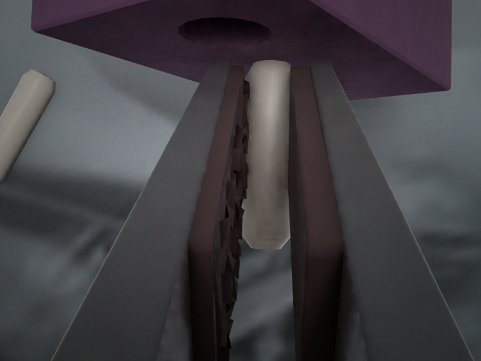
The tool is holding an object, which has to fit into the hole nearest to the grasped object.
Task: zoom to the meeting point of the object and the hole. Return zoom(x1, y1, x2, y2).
zoom(130, 0, 430, 300)
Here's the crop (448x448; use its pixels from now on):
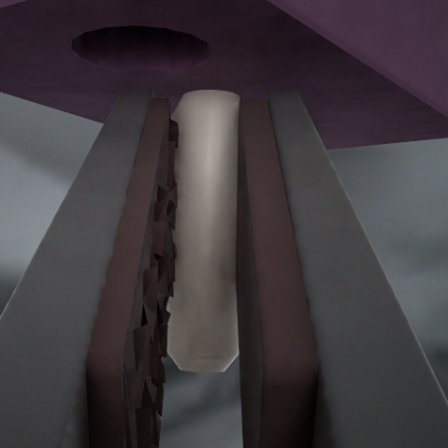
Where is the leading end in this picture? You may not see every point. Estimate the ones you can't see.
(211, 92)
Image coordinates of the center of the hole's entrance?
(141, 50)
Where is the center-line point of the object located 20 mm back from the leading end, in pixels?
(205, 261)
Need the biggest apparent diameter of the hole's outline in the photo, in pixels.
141
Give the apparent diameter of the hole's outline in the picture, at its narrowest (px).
44
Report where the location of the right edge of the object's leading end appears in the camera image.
(244, 93)
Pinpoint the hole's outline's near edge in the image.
(138, 25)
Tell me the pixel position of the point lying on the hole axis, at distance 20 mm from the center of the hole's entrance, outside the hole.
(135, 239)
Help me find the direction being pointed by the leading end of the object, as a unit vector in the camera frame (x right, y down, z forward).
[0.03, -1.00, 0.03]
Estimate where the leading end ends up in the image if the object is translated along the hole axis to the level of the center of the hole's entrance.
(211, 80)
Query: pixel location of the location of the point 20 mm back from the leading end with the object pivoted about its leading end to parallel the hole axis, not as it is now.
(206, 261)
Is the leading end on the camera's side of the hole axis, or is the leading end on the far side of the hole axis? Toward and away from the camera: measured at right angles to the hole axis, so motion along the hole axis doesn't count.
Far side
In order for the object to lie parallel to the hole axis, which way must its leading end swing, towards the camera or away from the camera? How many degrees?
1.2° away
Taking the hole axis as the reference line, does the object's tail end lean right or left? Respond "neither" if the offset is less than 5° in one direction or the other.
neither
